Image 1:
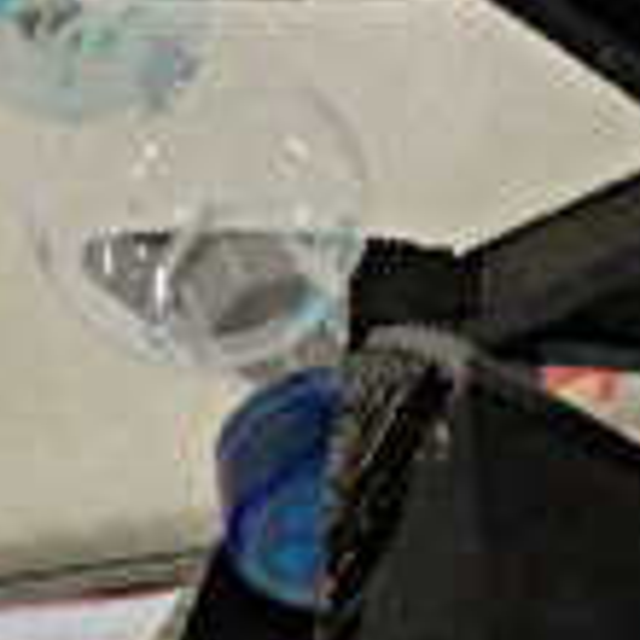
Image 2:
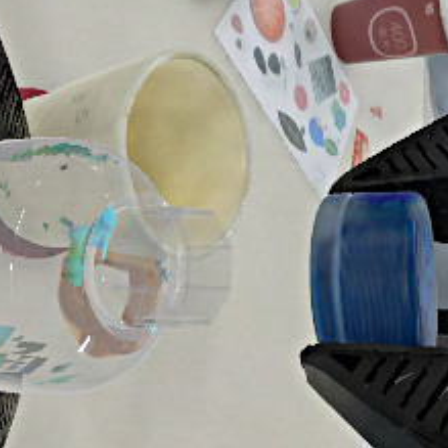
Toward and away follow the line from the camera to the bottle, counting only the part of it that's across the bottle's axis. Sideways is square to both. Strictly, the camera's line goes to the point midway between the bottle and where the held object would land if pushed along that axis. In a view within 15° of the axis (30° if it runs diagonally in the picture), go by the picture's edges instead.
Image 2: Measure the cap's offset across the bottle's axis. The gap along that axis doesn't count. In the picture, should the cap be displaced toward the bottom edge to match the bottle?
No

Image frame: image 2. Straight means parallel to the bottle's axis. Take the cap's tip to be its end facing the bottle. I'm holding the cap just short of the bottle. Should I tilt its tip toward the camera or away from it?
Away from the camera.

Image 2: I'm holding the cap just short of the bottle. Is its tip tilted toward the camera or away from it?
Toward the camera.

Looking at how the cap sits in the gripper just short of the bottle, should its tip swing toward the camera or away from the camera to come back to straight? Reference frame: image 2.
Its tip should swing 13° away from the camera.

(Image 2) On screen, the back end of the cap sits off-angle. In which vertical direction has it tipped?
Up

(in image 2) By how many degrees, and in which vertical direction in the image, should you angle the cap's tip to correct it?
2° up

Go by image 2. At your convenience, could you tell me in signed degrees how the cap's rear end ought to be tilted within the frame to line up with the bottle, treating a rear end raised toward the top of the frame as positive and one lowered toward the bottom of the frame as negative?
-2°

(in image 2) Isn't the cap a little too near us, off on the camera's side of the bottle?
No

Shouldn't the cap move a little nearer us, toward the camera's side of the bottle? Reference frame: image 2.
Yes
